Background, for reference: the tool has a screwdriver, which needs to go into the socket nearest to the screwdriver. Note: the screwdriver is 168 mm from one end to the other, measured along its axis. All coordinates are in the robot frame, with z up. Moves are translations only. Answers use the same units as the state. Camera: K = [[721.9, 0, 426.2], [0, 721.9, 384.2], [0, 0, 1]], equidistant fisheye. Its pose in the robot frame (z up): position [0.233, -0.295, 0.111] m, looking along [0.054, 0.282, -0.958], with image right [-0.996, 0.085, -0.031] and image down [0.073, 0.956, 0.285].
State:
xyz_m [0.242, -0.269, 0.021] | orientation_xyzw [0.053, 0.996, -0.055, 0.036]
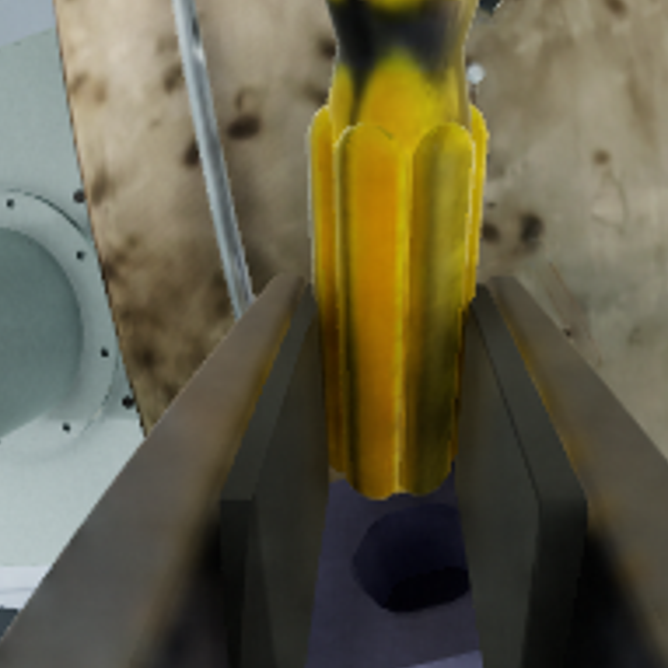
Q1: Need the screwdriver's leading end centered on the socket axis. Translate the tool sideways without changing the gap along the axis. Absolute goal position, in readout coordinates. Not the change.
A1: [0.240, -0.266, 0.028]

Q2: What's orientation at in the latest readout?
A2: [0.053, 0.996, -0.055, 0.036]
